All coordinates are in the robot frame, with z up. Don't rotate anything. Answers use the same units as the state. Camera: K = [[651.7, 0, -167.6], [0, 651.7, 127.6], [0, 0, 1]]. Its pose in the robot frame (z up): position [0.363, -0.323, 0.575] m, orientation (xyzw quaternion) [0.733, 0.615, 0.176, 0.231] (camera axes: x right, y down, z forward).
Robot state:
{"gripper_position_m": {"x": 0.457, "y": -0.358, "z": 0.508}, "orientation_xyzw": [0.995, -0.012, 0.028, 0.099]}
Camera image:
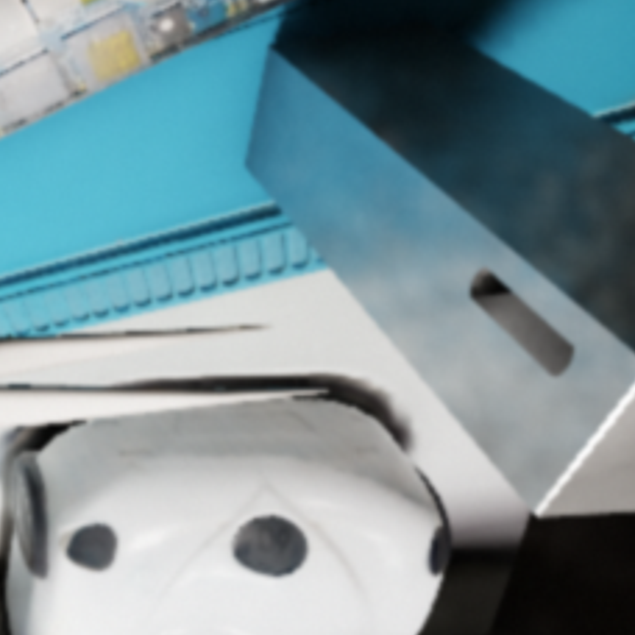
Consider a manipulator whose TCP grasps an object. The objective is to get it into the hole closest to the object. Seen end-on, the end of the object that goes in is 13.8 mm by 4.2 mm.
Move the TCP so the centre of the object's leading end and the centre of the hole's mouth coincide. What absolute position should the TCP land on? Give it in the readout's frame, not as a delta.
{"x": 0.455, "y": -0.327, "z": 0.506}
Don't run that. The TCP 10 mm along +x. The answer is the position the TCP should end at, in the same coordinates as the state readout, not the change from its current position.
{"x": 0.467, "y": -0.358, "z": 0.508}
